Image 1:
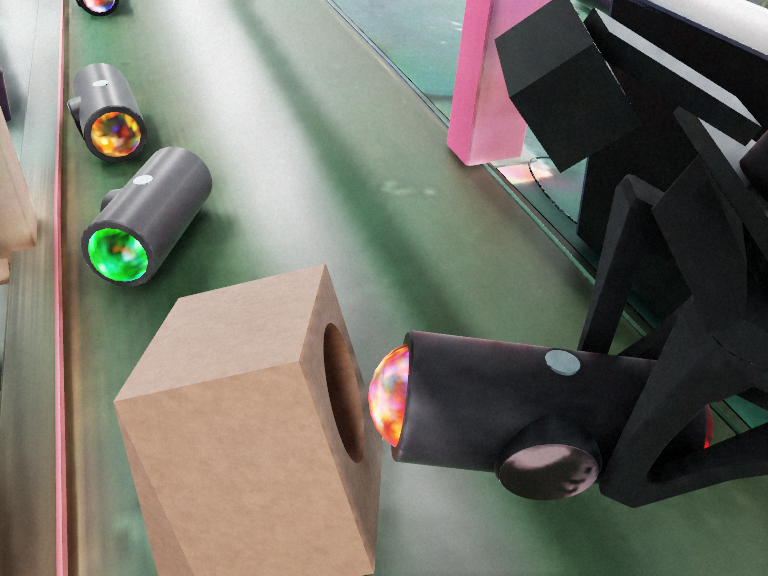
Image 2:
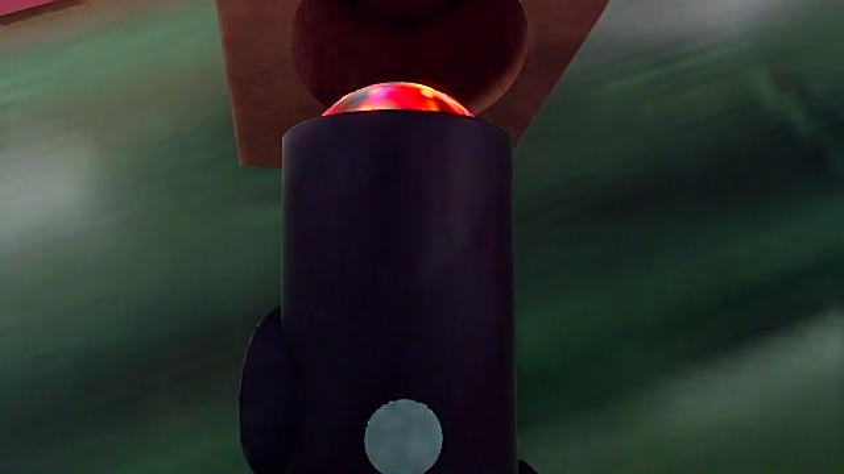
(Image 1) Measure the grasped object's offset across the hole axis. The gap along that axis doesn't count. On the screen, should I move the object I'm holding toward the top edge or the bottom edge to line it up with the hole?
top

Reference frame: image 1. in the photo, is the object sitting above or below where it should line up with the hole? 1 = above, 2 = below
2

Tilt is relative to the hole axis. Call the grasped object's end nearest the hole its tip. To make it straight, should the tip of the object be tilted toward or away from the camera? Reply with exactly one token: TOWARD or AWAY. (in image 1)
AWAY

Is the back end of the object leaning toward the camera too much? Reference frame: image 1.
No

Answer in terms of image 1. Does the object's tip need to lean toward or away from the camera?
It needs to lean away from the camera.

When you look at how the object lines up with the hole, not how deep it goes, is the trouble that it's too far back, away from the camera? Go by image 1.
No

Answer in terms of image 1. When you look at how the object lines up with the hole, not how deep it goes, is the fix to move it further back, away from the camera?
Yes

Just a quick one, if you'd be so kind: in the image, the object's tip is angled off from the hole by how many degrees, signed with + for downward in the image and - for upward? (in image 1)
-18°

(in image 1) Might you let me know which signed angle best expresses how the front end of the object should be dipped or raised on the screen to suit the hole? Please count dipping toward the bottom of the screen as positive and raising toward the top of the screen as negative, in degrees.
+18°
